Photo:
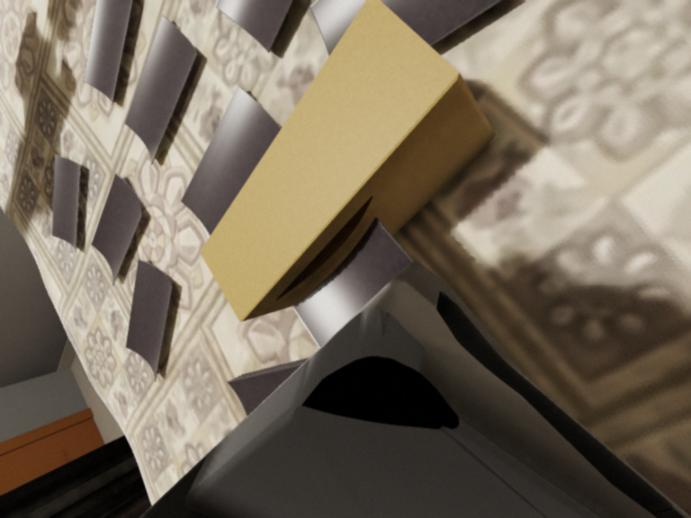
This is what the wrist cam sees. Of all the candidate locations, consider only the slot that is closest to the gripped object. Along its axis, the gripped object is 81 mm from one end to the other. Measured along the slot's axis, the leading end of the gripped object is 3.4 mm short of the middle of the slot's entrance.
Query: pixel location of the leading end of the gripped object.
(334, 265)
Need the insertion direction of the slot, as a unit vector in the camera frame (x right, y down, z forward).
[-0.57, -0.77, 0.28]
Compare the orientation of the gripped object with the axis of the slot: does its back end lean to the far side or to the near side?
near side
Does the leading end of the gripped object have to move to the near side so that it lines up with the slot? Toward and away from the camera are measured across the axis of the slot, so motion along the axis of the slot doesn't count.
yes
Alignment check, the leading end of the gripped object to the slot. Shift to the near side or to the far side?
near side
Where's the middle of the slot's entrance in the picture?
(327, 253)
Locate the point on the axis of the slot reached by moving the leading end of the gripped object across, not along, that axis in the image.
(332, 260)
